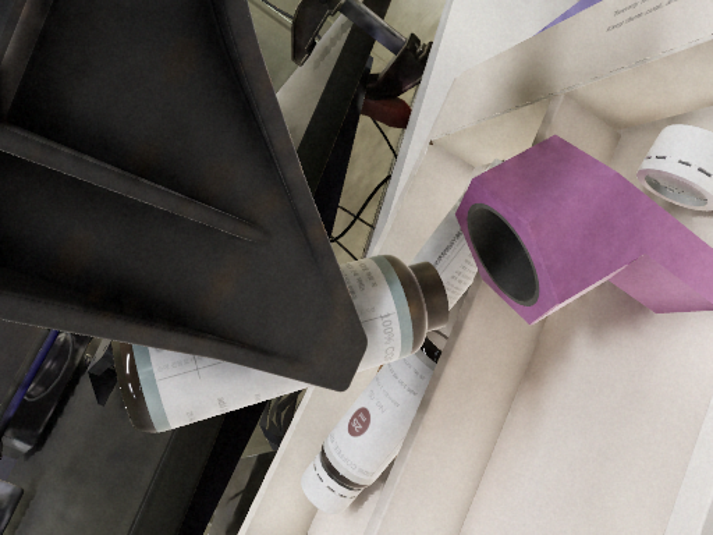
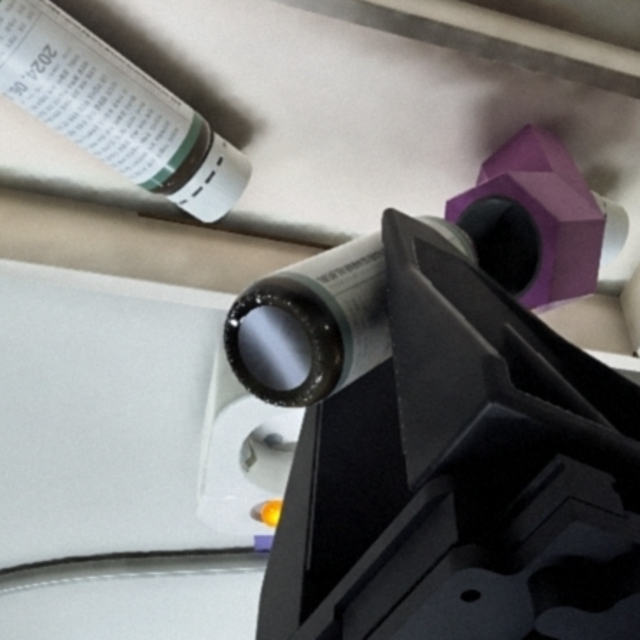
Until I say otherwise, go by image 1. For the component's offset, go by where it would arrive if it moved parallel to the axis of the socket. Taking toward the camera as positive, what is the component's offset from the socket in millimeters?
0.8 mm
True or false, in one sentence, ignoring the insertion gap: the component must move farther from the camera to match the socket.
True, it must move farther from the camera.
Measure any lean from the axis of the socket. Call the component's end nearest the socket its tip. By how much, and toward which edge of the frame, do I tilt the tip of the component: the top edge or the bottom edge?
13° toward the top edge
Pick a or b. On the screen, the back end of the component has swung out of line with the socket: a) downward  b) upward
b
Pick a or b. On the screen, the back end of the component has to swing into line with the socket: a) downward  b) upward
a
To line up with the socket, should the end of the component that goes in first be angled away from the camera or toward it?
toward
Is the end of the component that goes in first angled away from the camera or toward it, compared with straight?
away
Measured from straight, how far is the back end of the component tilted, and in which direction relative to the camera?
6°, toward the camera
